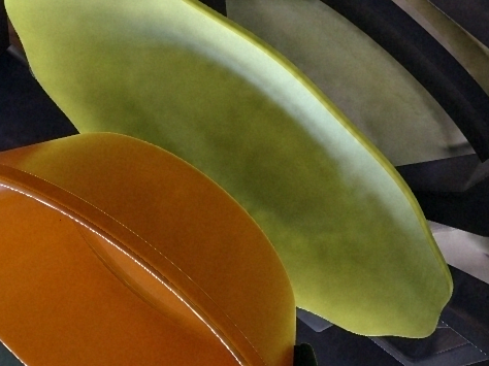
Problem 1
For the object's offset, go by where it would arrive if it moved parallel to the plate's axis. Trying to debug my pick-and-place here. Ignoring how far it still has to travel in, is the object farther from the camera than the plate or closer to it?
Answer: Farther

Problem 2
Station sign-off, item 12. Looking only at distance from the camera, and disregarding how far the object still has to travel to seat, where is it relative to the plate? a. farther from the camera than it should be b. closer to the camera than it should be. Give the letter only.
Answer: a

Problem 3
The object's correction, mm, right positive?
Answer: -2.9 mm

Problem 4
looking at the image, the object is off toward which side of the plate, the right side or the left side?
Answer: the right side

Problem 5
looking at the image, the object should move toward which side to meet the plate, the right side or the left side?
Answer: the left side

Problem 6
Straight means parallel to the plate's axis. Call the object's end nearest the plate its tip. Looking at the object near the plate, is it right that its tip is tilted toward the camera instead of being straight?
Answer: No

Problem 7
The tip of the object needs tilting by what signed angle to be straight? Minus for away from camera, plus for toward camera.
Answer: +10.5°
